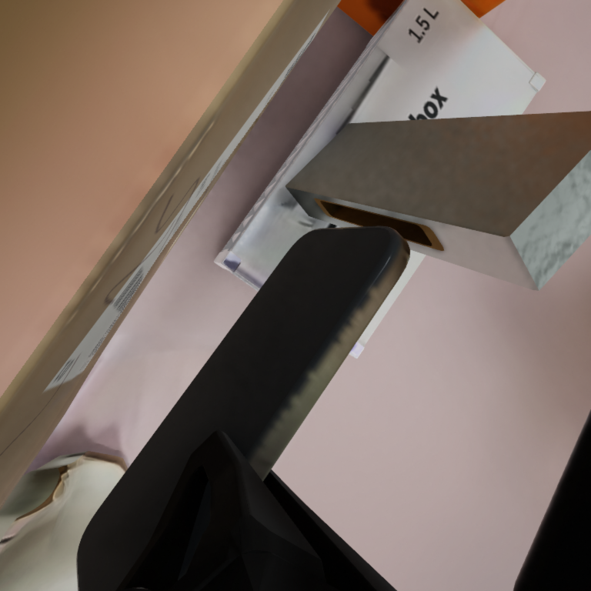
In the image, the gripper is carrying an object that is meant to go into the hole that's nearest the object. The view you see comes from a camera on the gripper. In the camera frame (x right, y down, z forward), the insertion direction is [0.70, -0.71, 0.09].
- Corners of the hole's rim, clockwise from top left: x=318, y=200, x=419, y=225, x=434, y=247, x=331, y=216
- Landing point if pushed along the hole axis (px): x=371, y=216
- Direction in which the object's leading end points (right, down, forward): [0.57, -0.80, 0.19]
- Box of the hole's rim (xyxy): [318, 200, 434, 247]
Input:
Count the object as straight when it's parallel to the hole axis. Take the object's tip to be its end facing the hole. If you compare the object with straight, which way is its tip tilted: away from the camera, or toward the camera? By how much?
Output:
Away from the camera, 6 degrees
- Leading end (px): x=355, y=233
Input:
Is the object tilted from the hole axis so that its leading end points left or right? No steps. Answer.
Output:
Left
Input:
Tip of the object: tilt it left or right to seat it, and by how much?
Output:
Right by 9°
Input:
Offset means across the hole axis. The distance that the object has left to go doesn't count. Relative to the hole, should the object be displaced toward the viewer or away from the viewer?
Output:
Away from the viewer
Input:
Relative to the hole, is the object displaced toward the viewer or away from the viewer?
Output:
Toward the viewer
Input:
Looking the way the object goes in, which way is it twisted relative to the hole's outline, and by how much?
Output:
Counterclockwise, 6°
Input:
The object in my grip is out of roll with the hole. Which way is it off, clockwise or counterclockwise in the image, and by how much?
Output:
Counterclockwise, by 6°.
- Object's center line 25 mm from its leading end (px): x=320, y=282
